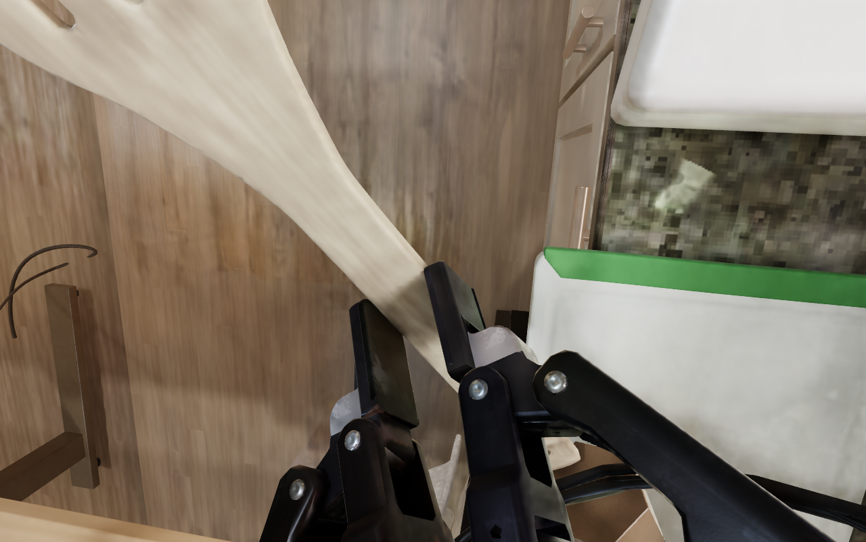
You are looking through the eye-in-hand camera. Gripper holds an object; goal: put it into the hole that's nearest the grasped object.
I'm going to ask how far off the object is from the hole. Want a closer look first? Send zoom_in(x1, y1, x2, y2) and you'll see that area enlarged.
zoom_in(480, 352, 670, 542)
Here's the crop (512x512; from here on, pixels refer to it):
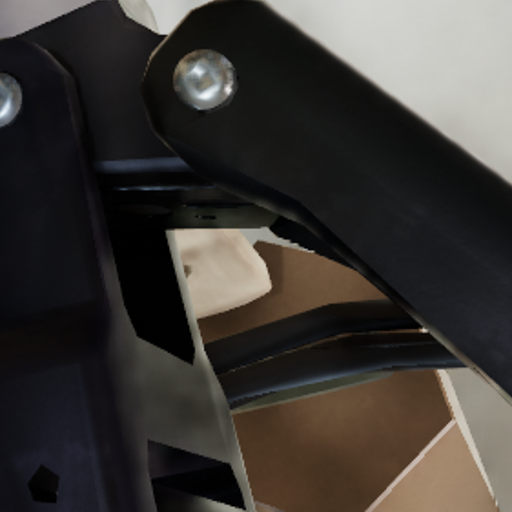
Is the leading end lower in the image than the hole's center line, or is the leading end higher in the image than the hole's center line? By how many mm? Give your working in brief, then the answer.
Leading end at [204, 302], hole at [298, 374]
Gap along the axis ≈ 2.1 mm
Pushed straight in, it lands at [207, 307]
Its miss has a component of 83.3 px up in the image
Scale that way ≈ 5.64 px/mm
Offset = 83.3 / 5.64 = 14.8 mm
=> 14.8 mm higher
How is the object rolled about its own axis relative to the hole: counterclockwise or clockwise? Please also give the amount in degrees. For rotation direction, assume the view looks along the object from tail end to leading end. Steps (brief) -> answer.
Across its leading end, its midline runs from [154, 316] to [256, 288]
Matched to the hole, that would run from [154, 317] to [255, 287]
So it's rolled about 1° clockwise
=> 1° clockwise
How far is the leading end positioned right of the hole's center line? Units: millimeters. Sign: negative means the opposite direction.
-13.4
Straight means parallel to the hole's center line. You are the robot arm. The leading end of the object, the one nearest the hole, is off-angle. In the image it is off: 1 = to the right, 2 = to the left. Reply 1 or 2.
1
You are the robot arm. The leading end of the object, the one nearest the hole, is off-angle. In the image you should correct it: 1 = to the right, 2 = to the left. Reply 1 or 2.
2
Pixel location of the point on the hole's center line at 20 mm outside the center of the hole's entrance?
[268, 327]
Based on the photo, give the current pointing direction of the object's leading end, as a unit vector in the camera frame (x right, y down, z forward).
[0.49, 0.62, 0.61]
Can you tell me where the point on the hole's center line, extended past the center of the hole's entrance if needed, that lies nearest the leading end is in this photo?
[295, 369]
